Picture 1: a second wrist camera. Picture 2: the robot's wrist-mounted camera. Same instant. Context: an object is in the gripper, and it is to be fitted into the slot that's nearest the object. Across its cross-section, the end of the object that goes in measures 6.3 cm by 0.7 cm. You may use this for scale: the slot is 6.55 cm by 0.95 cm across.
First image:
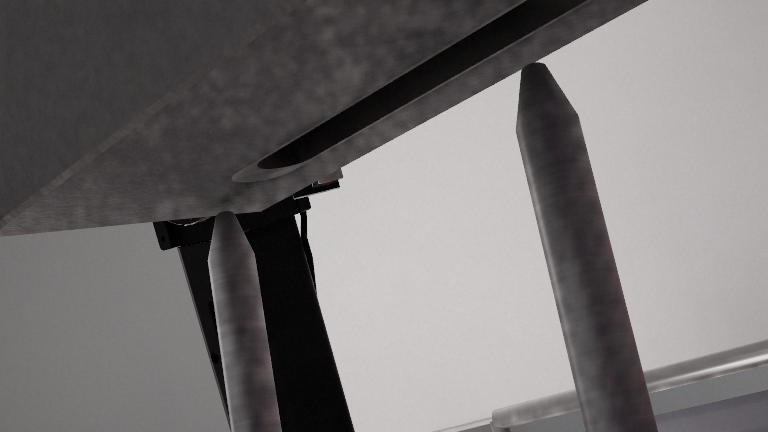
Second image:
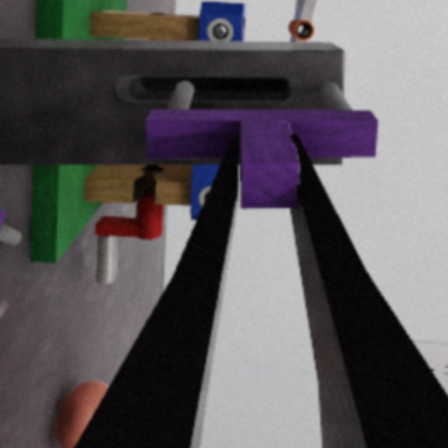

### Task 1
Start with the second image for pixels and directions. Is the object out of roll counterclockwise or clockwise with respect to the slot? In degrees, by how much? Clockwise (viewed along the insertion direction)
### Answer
1 deg clockwise
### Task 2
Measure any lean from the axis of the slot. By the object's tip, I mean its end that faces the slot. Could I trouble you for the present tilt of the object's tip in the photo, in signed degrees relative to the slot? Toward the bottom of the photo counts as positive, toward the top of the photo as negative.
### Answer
-8°
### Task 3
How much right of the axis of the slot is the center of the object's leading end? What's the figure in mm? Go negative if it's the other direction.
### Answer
19.1
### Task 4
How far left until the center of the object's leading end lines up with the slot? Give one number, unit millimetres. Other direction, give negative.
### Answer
19.1
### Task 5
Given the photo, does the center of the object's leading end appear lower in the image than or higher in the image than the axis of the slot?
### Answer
higher
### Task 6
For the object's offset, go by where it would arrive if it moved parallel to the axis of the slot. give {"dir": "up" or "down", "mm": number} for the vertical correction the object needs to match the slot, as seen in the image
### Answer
{"dir": "down", "mm": 2.1}
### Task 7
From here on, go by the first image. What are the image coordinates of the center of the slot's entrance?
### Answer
[447, 65]
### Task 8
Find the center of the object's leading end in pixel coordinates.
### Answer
[355, 150]
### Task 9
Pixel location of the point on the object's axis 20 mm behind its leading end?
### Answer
[383, 298]
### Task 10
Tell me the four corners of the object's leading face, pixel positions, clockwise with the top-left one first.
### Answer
[208, 215], [537, 56], [554, 62], [226, 217]
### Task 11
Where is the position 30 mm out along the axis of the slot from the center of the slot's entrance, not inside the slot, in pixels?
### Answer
[532, 311]
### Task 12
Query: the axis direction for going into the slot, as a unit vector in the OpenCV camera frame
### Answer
[-0.31, -0.94, 0.16]
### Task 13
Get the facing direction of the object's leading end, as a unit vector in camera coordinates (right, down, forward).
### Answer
[-0.18, -0.95, 0.23]
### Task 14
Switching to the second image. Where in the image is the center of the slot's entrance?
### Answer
[210, 88]
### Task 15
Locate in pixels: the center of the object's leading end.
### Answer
[257, 84]
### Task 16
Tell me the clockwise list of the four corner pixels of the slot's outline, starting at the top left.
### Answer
[128, 76], [291, 77], [290, 100], [128, 99]
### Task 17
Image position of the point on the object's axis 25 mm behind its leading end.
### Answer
[260, 106]
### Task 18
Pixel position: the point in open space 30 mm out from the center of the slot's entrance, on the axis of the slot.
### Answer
[201, 104]
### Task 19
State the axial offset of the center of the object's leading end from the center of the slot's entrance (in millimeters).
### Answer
2.9
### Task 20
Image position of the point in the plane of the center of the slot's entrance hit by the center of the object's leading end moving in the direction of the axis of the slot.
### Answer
[257, 83]
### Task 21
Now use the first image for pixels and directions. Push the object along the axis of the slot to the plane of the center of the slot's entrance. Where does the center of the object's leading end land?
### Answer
[349, 130]
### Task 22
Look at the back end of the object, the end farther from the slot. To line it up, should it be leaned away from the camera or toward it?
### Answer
Away
